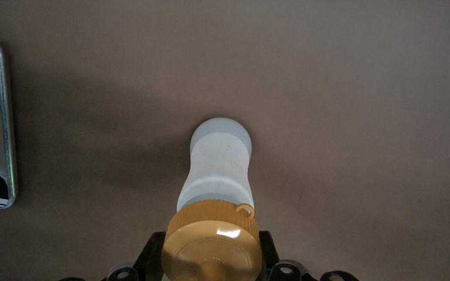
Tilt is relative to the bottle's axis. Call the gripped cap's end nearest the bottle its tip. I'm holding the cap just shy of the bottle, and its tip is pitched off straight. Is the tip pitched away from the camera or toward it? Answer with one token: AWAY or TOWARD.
TOWARD
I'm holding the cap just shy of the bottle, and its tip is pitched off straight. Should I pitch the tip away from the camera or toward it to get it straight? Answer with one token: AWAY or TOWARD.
AWAY
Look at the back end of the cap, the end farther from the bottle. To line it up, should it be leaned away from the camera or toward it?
Toward it
